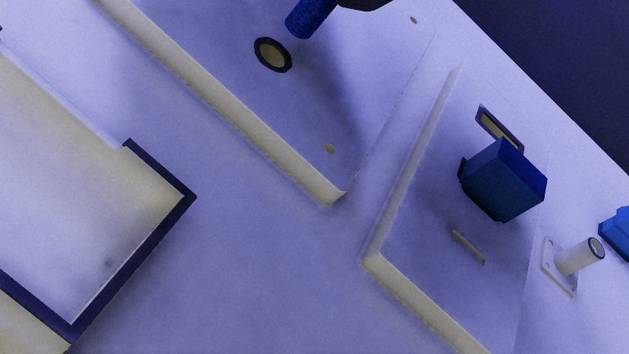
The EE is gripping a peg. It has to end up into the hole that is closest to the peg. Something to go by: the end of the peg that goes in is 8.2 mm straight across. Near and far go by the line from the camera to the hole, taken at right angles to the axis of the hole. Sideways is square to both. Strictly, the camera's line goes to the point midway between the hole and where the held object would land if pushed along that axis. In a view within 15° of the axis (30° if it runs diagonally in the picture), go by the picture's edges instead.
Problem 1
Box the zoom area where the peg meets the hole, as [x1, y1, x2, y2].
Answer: [230, 0, 360, 130]
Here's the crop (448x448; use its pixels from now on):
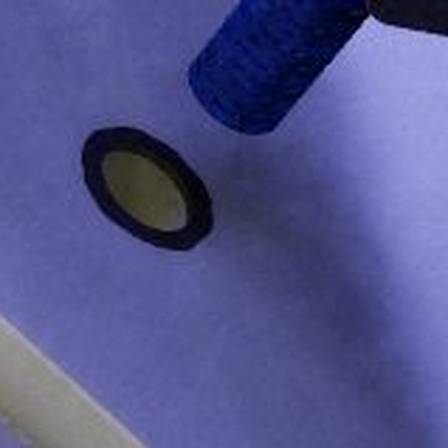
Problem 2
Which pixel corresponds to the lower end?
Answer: (233, 95)
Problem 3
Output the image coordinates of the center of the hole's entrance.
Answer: (147, 187)
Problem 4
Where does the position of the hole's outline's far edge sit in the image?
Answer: (168, 163)
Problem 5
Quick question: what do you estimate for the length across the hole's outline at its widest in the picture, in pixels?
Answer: 108 px
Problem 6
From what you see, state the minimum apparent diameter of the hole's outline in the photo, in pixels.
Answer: 63 px
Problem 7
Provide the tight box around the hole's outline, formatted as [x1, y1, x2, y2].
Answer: [102, 144, 192, 230]
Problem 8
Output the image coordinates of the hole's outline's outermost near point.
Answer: (126, 212)
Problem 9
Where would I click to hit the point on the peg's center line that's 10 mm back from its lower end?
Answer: (302, 10)
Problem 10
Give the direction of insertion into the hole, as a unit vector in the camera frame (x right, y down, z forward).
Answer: [-0.57, 0.49, 0.66]
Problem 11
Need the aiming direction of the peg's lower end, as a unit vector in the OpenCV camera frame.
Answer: [-0.54, 0.48, 0.70]
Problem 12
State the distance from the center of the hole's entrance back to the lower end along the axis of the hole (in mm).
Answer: 13.4 mm
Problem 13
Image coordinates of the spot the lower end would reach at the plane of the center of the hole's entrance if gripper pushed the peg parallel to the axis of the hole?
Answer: (143, 199)
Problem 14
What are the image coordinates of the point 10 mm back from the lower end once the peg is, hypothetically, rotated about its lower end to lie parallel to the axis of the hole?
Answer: (306, 10)
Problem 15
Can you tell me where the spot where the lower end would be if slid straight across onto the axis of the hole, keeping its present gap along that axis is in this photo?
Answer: (237, 83)
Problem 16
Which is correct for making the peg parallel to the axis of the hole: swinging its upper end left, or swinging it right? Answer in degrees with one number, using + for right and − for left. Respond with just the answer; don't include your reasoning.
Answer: 1.5
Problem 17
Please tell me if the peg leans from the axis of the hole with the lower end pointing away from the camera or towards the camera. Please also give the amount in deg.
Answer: Away, 2.3 degrees
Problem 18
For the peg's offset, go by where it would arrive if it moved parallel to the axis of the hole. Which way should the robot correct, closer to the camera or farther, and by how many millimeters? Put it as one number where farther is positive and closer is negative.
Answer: +1.6 mm
